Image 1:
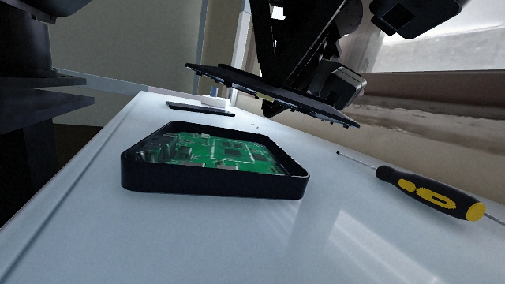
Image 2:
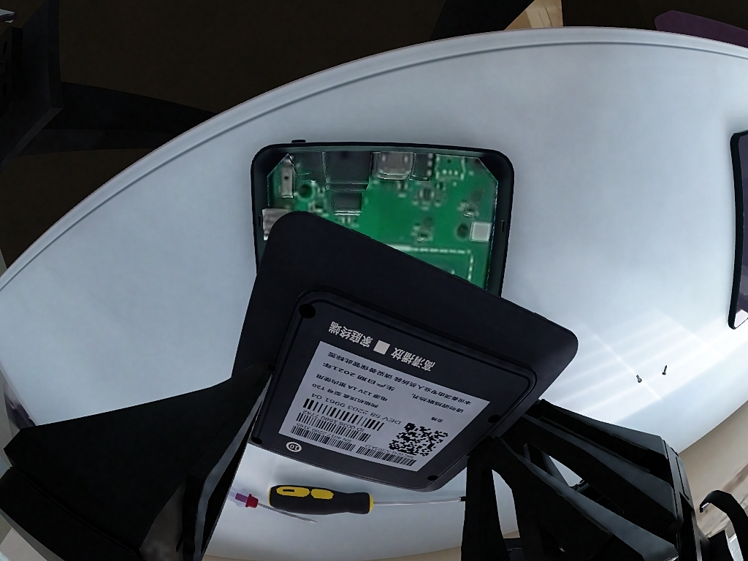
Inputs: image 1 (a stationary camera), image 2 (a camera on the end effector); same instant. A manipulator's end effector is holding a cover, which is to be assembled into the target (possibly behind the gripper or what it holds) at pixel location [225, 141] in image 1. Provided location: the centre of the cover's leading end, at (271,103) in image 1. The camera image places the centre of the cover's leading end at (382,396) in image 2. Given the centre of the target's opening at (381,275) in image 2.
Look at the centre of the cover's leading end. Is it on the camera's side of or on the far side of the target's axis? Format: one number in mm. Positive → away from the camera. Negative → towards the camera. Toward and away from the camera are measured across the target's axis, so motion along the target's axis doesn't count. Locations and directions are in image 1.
8.2
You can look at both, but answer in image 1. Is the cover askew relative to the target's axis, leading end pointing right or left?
left
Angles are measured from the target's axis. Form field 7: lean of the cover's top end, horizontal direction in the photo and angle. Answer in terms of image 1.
Right, 7°
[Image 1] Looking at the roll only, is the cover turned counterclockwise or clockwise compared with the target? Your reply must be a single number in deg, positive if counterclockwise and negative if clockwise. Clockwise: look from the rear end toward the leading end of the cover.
-23
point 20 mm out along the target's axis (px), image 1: (229,118)
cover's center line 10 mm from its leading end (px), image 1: (275,92)
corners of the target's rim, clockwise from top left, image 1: (115,158), (173,120), (265,134), (313,177)
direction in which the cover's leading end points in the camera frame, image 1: [-0.33, 0.91, 0.24]
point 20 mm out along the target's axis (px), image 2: (381,292)
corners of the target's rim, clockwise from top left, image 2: (252,149), (513,154), (483,377), (272,374)
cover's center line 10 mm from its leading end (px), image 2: (381,417)
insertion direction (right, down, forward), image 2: [0.01, -0.33, 0.94]
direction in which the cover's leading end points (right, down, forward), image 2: [0.04, -0.45, 0.89]
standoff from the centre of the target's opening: 39.2 mm
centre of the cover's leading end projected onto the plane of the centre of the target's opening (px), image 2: (381,343)
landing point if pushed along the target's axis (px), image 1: (261,145)
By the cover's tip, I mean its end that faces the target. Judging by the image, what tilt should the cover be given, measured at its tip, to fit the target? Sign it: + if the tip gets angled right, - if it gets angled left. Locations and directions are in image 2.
-2°
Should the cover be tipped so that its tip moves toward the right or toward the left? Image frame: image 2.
Its tip should move toward the left.
